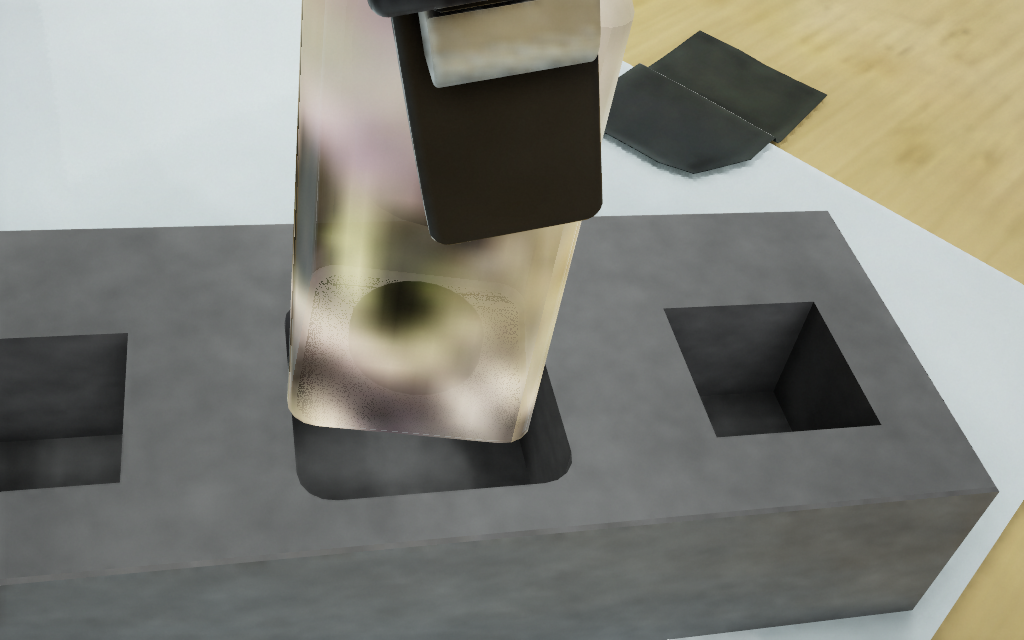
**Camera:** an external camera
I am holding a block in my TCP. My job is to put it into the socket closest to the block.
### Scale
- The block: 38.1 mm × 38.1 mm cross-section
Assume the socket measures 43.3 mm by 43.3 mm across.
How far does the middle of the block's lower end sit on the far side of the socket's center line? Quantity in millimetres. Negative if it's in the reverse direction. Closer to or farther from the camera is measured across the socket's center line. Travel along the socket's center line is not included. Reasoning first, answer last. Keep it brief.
Leading end at (413, 352), socket at (423, 385)
Gap along the axis ≈ 2.5 mm
Pushed straight in, it lands at (412, 362)
Its miss has a component of 21.6 px away from the camera
Scale that way ≈ 4.42 px/mm
Offset = 21.6 / 4.42 = 4.9 mm
Answer: +4.9
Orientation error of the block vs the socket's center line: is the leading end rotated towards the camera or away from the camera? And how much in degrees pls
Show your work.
Leading end at (413, 352)
20 mm back along its center line: (426, 260)
If it were straight, that would be at (423, 263)
The difference has a component of 3.0 px away from the camera
At about 4.31 px/mm, that's 3.0 / 4.31 = 0.7 mm
Its tail end leans asin(0.7 / 20) = 2° that way, so its leading end points towards the camera
Answer: 2° towards
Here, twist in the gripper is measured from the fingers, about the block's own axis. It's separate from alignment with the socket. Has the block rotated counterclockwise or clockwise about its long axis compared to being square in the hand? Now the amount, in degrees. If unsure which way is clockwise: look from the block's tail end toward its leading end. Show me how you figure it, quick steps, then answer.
Across its leading end, its midline runs from (298, 340) to (526, 364)
Square in the fingers, that would run from (297, 354) to (524, 350)
So it's rolled about 10° clockwise
Answer: 10° clockwise
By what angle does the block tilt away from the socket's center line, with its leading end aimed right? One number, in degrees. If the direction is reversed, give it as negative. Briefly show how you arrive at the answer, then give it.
Leading end at (413, 352)
20 mm back along its center line: (426, 260)
If it were straight, that would be at (423, 263)
The difference has a component of 3.2 px right
At about 6.49 px/mm, that's 3.2 / 6.49 = 0.5 mm
Its tail end leans asin(0.5 / 20) = 1° that way, so its leading end points left
Answer: -1
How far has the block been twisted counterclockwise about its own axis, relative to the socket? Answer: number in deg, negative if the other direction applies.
-11
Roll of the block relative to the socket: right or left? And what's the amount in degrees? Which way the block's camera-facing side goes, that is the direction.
11° left
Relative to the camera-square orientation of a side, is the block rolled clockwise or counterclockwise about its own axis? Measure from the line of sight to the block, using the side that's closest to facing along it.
counterclockwise
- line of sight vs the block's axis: 46°
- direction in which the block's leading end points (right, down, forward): [-0.16, 0.73, 0.67]
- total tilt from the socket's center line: 2°
